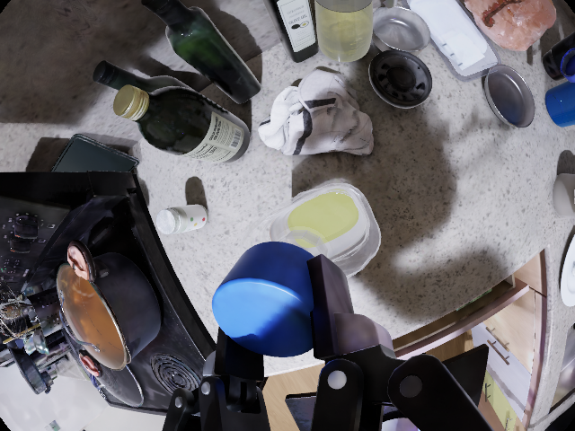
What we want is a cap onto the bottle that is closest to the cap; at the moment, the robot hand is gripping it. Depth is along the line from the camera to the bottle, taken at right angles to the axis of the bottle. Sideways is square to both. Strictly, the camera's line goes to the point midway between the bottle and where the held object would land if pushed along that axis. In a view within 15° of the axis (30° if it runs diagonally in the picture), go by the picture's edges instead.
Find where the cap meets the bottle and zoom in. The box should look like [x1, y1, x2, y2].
[180, 170, 360, 350]
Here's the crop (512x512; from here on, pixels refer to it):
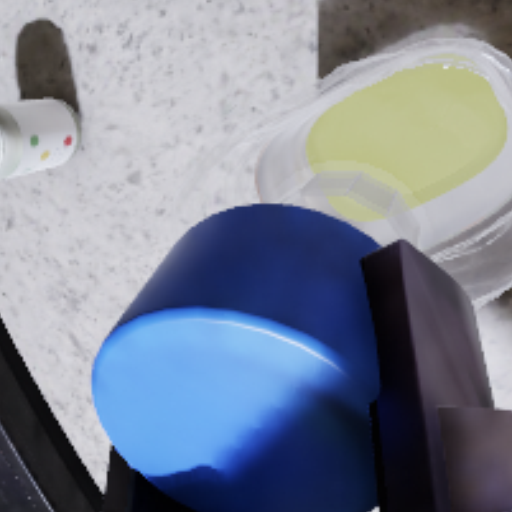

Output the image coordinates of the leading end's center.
(289, 318)

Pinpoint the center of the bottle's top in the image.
(327, 276)

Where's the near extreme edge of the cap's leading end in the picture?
(351, 219)

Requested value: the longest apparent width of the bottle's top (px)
181 px

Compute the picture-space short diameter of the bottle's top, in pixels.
167 px

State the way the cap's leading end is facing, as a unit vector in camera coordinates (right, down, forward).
[0.22, -0.38, 0.90]

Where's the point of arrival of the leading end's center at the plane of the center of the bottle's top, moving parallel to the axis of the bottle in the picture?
(325, 261)

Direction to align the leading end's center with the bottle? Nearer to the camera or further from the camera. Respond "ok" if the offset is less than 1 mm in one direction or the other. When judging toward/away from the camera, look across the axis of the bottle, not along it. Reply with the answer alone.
further

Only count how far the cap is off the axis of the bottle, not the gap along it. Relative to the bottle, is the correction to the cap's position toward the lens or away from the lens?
Away from the lens

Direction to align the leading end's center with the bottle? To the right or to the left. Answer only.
right

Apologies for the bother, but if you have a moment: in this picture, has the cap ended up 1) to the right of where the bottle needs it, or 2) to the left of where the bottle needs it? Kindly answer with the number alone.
2

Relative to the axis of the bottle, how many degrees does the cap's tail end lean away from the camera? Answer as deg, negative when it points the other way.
16

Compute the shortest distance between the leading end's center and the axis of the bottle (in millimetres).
3 mm
